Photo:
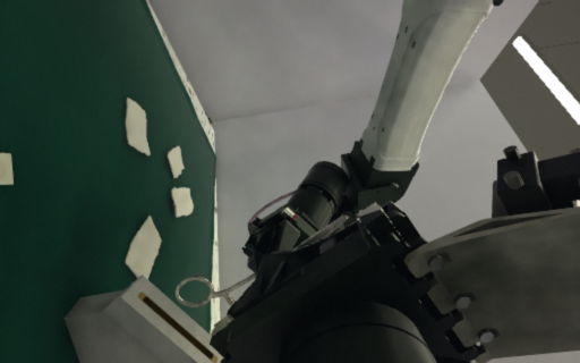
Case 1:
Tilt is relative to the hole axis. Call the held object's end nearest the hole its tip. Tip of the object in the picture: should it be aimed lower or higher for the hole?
higher

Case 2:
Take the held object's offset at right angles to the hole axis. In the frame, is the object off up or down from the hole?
down

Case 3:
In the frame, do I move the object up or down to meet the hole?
up

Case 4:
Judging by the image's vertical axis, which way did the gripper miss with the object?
Down

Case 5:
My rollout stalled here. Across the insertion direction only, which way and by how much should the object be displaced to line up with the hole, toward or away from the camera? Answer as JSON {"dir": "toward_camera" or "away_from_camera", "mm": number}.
{"dir": "toward_camera", "mm": 6.5}

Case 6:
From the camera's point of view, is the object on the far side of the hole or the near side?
The far side

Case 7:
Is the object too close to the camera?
No.

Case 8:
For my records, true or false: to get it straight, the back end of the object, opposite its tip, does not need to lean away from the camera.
True

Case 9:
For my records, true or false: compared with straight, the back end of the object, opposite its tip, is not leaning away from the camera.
False

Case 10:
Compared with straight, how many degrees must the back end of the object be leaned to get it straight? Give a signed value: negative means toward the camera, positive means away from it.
-26°
